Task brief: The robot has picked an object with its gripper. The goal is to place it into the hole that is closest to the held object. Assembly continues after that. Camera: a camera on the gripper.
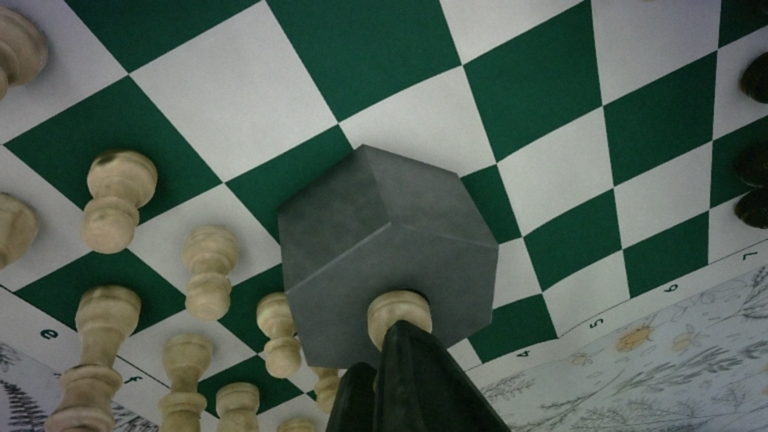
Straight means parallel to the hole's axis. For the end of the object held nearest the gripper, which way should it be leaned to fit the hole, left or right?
right
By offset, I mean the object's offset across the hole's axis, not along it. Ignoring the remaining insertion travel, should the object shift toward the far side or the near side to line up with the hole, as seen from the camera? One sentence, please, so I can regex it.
It should shift toward the far side.
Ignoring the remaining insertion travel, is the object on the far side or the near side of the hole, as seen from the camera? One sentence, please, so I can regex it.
It is on the near side.
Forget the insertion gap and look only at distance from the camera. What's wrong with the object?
Too close to the camera.
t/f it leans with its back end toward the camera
true
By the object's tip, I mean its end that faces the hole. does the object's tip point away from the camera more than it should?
yes
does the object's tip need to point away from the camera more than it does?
no
